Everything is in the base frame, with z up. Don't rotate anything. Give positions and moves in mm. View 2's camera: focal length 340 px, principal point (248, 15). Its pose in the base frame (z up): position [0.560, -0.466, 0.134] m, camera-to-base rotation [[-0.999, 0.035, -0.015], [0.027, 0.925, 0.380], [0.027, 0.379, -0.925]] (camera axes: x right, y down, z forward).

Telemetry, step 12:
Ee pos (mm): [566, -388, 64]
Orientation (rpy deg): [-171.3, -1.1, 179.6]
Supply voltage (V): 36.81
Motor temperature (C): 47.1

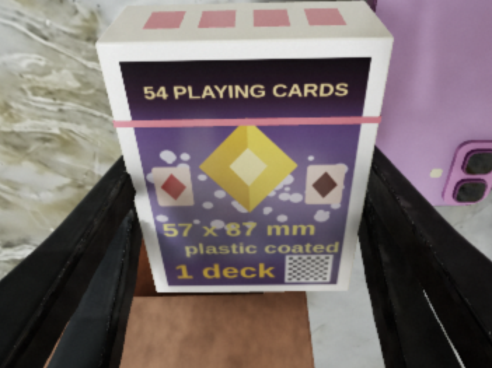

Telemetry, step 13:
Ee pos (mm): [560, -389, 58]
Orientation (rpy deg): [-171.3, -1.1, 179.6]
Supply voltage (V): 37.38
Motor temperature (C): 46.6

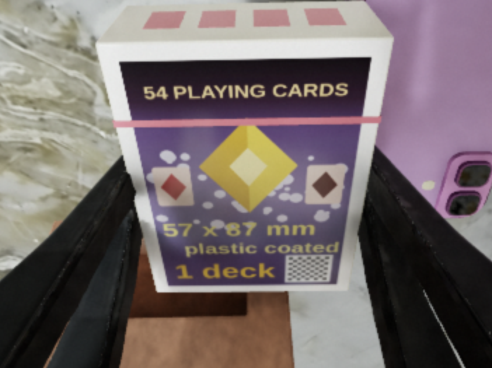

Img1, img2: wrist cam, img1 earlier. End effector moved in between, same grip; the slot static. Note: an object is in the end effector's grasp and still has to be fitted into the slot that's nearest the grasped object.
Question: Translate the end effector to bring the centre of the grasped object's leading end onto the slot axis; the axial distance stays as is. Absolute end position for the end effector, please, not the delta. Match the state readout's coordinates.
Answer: [595, -389, 57]
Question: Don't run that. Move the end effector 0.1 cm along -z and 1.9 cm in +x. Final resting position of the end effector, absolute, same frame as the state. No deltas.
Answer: [579, -389, 57]
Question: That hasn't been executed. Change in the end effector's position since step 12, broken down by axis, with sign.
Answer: [-6, -1, -6]
